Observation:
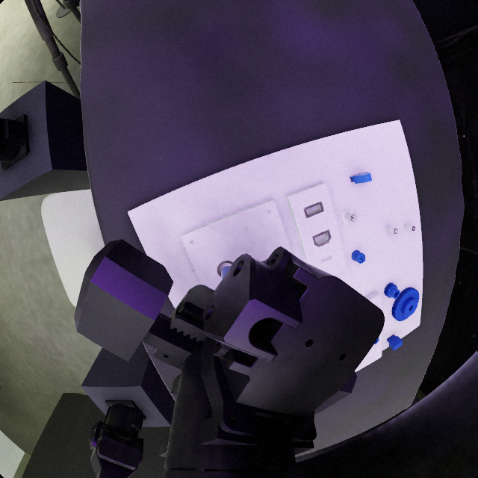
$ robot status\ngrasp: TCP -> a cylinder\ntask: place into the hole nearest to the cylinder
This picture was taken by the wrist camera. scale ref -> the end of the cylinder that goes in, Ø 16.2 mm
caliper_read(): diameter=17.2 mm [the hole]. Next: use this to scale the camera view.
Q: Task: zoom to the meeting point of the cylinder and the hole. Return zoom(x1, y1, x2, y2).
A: zoom(170, 220, 270, 320)
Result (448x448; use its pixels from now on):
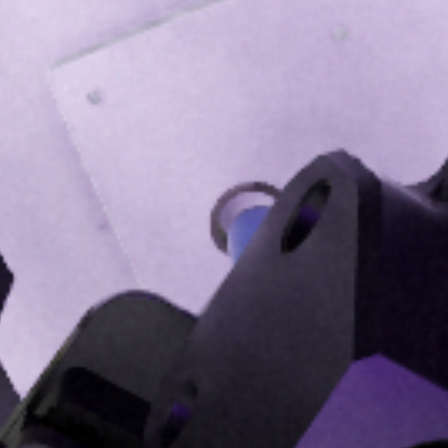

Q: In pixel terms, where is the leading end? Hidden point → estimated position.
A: (261, 237)

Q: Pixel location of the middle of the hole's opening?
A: (252, 223)

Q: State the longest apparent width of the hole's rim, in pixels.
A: 68

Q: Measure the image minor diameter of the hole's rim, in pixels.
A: 63

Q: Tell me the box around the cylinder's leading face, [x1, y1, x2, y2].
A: [226, 204, 295, 270]

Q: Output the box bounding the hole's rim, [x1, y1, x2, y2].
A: [218, 192, 286, 255]

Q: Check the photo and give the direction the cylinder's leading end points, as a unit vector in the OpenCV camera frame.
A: [-0.15, -0.19, 0.97]

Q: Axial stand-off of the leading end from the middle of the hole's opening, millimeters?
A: 19.7 mm

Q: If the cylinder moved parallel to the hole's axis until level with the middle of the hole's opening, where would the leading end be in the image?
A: (256, 208)

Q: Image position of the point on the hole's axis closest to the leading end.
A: (257, 254)

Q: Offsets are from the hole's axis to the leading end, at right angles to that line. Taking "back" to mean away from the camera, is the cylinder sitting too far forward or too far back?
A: too far forward

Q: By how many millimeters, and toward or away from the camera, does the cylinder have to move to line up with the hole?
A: 4.0 mm away from the camera.

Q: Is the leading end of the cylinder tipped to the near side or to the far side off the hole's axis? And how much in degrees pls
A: Hard to tell from this view: probably between 17.0 deg to the near side and 17.0 deg to the far side. A closer look or another angle would help.
